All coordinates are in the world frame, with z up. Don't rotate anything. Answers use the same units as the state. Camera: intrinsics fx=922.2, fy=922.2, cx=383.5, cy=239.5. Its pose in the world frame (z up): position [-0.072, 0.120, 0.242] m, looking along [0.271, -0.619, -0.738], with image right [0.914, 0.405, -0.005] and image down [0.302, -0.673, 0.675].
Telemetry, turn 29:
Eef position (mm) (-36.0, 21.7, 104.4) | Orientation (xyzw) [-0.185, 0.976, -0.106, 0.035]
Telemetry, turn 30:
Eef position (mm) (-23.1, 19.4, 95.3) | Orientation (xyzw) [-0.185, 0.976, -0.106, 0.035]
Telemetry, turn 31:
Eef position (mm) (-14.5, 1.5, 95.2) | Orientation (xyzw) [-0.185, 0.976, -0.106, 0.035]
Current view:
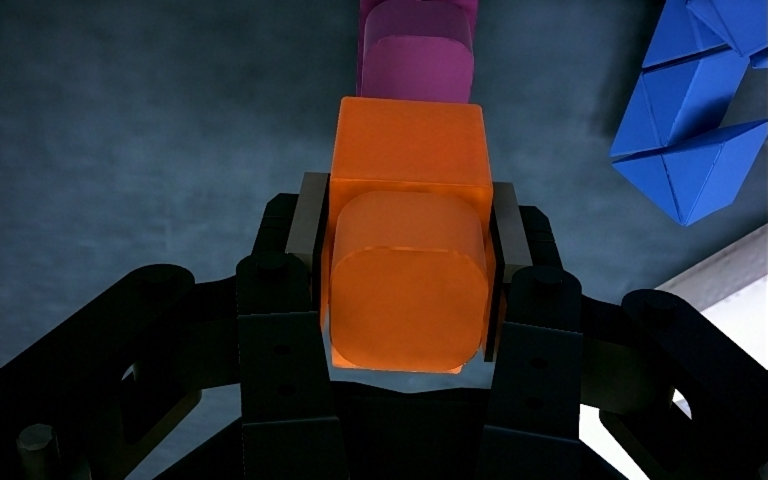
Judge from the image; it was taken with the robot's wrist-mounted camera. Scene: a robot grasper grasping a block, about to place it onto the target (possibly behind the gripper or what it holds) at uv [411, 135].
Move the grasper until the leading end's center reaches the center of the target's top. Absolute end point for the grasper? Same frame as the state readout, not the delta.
(-11.4, 1.0, 58.1)

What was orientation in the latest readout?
[-0.185, 0.976, -0.106, 0.035]
